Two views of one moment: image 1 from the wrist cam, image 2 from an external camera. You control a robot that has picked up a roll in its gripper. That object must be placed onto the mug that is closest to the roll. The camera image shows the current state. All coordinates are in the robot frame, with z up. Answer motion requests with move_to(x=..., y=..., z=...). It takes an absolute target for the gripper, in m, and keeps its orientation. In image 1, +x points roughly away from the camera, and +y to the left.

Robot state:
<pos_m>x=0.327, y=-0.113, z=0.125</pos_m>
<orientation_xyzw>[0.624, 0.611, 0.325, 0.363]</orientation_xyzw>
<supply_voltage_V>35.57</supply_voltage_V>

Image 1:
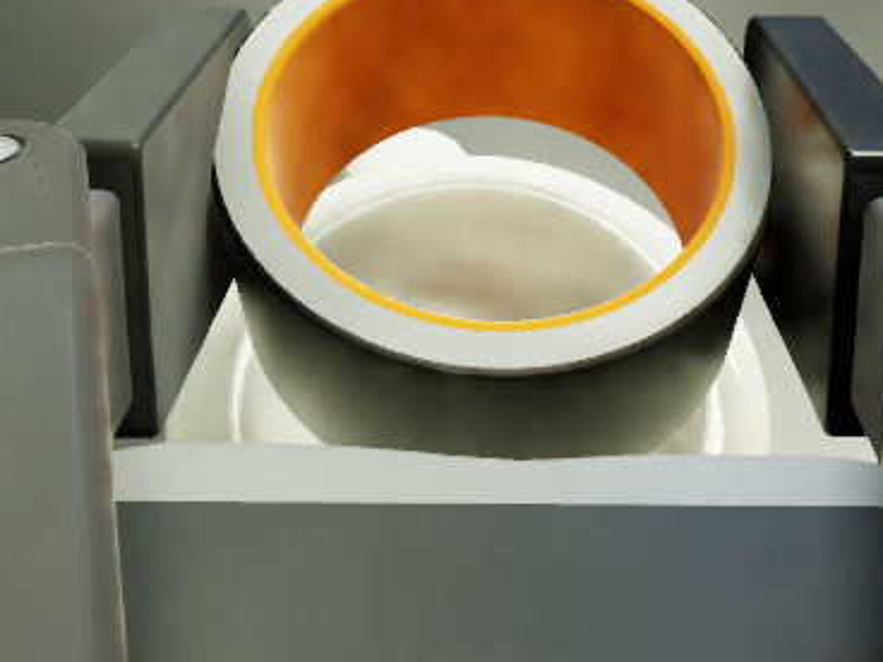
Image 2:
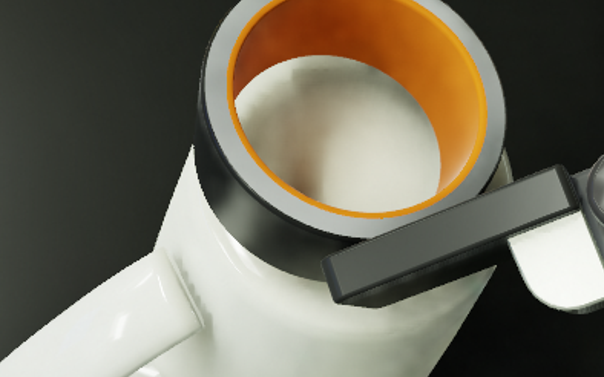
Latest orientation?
[0.624, 0.611, 0.325, 0.363]

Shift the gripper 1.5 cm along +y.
move_to(x=0.327, y=-0.098, z=0.125)

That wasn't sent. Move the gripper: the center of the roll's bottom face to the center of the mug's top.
move_to(x=0.320, y=-0.112, z=0.116)
